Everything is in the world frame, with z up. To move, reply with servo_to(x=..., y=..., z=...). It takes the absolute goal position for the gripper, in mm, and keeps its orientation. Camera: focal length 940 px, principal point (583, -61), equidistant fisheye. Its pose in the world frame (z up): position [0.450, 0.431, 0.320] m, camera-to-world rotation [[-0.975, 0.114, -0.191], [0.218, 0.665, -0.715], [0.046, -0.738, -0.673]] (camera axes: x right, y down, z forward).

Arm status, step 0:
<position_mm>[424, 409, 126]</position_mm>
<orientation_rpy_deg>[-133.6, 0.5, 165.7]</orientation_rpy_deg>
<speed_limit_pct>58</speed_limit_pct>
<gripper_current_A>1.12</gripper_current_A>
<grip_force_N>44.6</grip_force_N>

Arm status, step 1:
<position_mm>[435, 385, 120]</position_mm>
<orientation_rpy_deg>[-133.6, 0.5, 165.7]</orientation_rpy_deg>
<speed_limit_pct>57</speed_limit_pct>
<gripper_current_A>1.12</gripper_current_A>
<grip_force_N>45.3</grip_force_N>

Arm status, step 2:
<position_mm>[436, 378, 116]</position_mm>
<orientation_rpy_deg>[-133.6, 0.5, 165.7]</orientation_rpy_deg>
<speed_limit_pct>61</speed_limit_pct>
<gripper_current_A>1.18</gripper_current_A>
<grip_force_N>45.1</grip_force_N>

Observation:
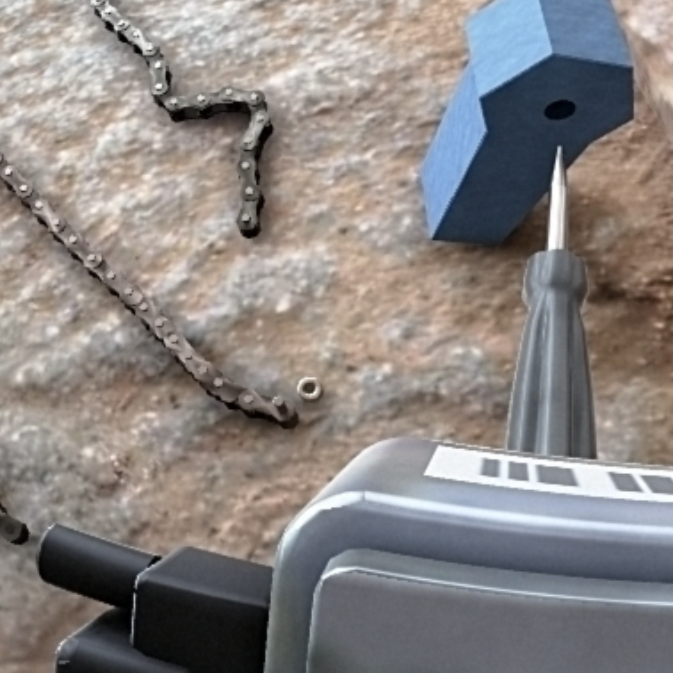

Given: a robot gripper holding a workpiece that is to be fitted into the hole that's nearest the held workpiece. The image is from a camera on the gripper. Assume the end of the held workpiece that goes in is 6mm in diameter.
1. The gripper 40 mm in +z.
servo_to(x=436, y=378, z=156)
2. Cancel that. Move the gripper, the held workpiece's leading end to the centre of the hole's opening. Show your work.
Now at [436, 378, 116]
Move by [-3, -14, 2]
x: 436 - 3 = 433
y: 378 - 14 = 364
z: 116 + 2 = 118
So: servo_to(x=433, y=364, z=118)
